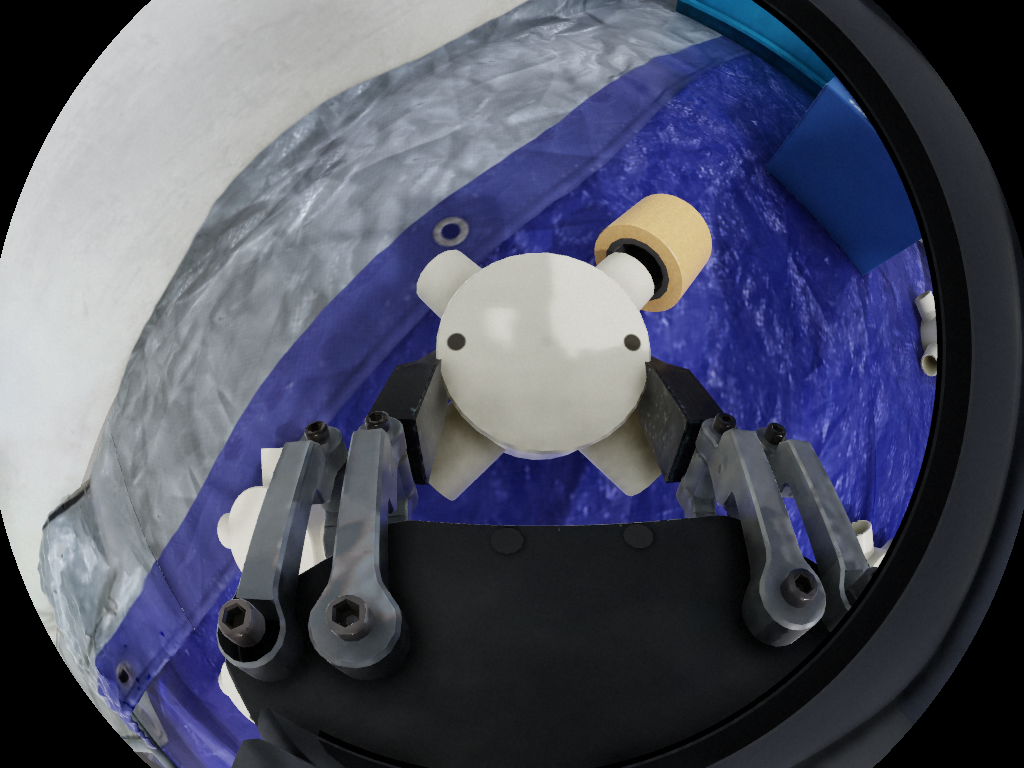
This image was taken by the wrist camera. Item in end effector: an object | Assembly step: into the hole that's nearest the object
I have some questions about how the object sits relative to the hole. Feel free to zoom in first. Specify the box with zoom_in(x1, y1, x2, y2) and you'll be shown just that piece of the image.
zoom_in(460, 140, 730, 410)
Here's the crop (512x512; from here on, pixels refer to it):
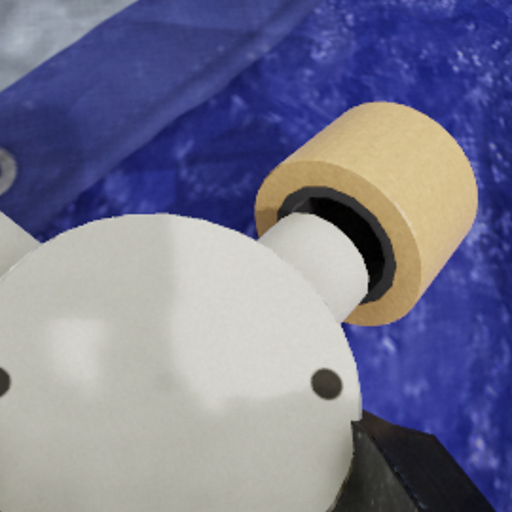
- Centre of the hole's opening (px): (334, 247)
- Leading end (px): (322, 259)
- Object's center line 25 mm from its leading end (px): (252, 328)
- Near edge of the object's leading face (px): (347, 233)
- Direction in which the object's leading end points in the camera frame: [0.70, -0.68, 0.20]
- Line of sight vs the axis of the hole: 45 degrees
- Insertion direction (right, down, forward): [0.67, -0.67, 0.32]
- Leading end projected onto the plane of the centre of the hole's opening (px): (337, 243)

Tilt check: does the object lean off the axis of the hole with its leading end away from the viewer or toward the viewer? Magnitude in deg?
Toward, 7 degrees

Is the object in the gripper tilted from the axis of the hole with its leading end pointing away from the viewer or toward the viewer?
Toward

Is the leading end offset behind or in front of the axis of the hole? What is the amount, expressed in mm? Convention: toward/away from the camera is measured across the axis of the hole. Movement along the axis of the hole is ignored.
In front, 1.6 mm
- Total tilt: 7 degrees
